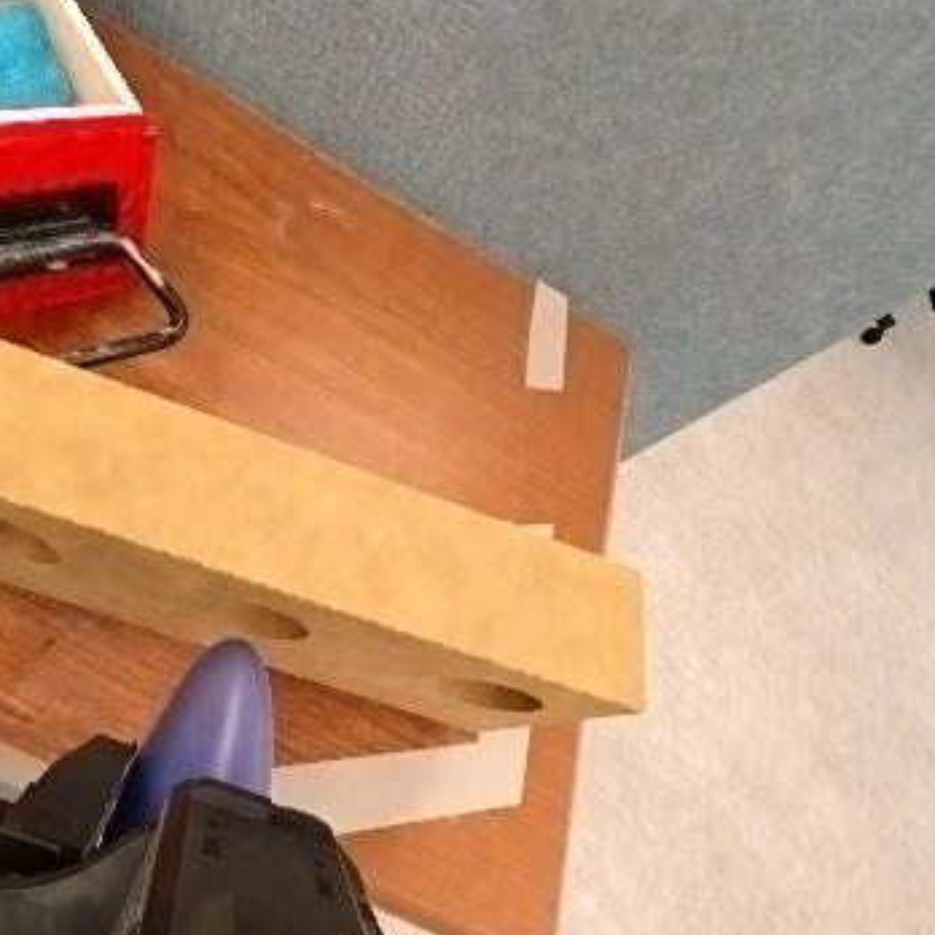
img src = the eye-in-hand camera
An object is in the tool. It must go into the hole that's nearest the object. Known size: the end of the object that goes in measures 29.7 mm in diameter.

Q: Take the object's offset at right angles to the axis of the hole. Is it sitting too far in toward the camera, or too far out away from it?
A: Too far in toward the camera

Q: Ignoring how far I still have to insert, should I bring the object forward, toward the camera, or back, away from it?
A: I should bring it back.

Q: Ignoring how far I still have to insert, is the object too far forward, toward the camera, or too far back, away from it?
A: It's too far forward.

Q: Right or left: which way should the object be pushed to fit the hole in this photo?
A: It should be pushed to the right.

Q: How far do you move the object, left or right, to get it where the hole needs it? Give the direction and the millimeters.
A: 2.9 mm right

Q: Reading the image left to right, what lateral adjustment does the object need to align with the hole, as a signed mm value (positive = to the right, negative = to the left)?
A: +2.9 mm
